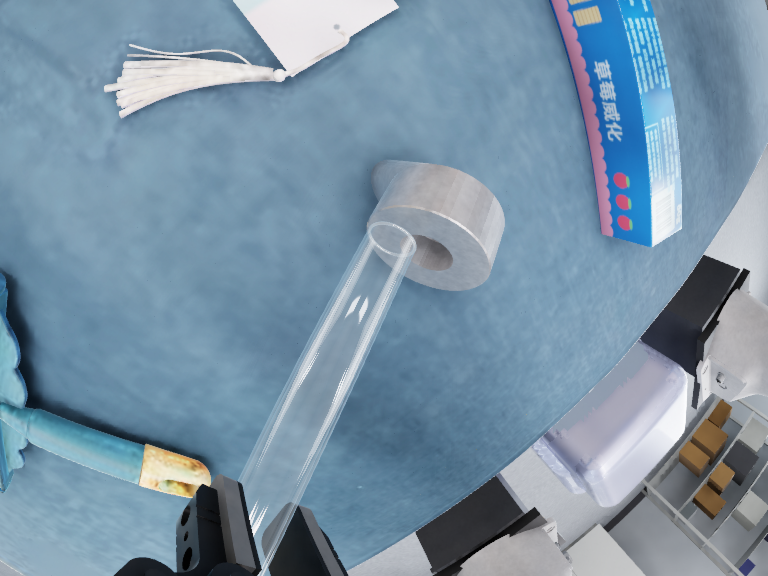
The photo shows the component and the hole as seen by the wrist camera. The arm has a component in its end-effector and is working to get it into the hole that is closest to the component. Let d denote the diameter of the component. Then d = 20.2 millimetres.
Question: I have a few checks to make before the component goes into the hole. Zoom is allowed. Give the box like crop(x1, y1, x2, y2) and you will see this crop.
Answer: crop(280, 160, 560, 440)
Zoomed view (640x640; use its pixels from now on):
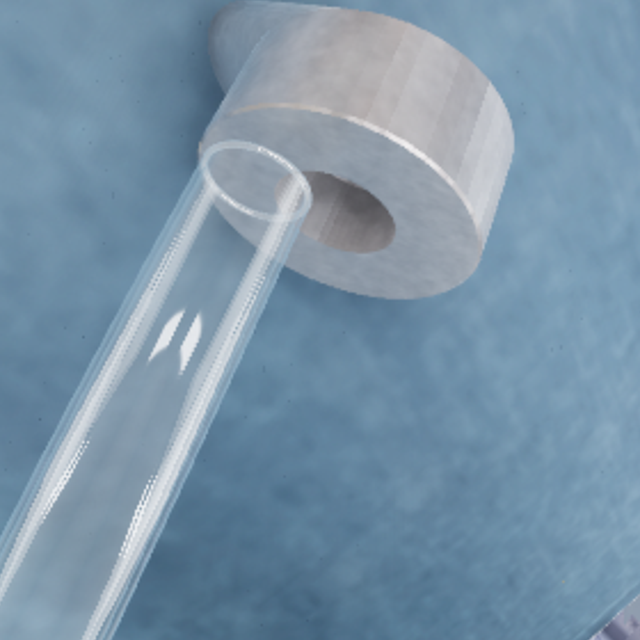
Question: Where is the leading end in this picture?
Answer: x=257, y=180
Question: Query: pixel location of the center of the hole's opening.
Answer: x=334, y=213
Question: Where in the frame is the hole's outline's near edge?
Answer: x=352, y=182
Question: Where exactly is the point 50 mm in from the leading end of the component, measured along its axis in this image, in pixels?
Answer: x=128, y=440
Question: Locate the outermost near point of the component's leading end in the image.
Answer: x=269, y=147
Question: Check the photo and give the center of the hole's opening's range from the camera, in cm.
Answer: 15.4 cm
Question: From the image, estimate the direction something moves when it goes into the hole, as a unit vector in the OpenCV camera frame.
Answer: [0.40, -0.82, 0.41]
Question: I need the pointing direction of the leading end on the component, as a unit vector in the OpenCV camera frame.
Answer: [0.39, -0.81, 0.44]
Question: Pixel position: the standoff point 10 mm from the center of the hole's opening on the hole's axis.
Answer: x=314, y=258
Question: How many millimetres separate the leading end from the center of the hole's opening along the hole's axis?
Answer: 5.0 mm
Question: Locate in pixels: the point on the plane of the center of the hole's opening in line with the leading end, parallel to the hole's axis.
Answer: x=268, y=158
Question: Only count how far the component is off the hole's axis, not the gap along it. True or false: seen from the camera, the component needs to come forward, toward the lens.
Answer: False
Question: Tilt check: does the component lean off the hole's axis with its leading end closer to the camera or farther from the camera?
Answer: farther
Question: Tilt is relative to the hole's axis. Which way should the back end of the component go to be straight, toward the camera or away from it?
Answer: Away from the camera, by 2°.
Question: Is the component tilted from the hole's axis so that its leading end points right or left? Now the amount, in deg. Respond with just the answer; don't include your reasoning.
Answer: left, 1°
